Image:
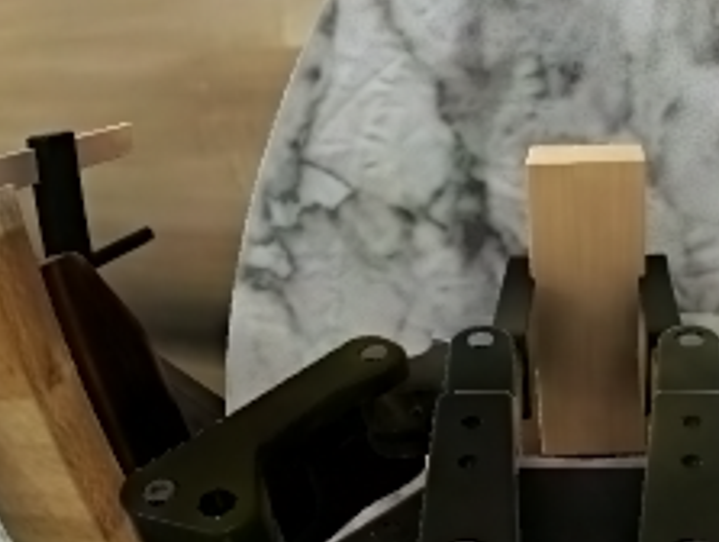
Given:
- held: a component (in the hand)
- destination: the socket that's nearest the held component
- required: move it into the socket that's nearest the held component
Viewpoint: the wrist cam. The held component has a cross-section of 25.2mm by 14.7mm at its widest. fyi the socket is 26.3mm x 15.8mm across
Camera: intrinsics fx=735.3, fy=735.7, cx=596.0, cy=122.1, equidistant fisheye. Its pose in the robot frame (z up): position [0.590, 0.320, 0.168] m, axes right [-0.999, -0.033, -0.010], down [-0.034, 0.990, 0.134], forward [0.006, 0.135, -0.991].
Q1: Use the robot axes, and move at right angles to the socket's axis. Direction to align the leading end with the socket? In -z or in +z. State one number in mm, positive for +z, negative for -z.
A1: 9.2
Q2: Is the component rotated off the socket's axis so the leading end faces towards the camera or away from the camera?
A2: away
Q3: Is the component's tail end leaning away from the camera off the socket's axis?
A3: no
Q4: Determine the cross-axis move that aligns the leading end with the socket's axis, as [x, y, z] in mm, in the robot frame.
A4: [0.4, 0.0, 9.2]
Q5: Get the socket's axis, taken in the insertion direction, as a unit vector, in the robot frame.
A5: [0.00, 1.00, 0.00]
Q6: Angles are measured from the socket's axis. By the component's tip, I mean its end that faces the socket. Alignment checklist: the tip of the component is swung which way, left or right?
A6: right
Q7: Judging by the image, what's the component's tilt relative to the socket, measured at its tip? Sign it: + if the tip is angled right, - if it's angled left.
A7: 3°
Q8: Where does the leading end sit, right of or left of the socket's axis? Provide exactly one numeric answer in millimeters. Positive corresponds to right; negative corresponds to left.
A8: 0.3
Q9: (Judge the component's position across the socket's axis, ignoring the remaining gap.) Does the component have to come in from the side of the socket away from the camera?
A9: Yes
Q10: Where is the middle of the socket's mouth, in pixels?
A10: (590, 475)
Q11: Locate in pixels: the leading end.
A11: (593, 437)
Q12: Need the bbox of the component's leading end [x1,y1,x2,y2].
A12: [542, 420, 644, 455]
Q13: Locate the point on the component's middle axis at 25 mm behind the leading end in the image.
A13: (590, 355)
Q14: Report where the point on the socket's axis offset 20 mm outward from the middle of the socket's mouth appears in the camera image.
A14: (592, 407)
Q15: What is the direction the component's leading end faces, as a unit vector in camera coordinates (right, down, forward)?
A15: [0.02, 0.98, 0.21]
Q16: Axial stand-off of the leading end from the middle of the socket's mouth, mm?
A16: 5.5 mm
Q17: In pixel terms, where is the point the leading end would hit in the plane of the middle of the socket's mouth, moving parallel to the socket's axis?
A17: (592, 455)
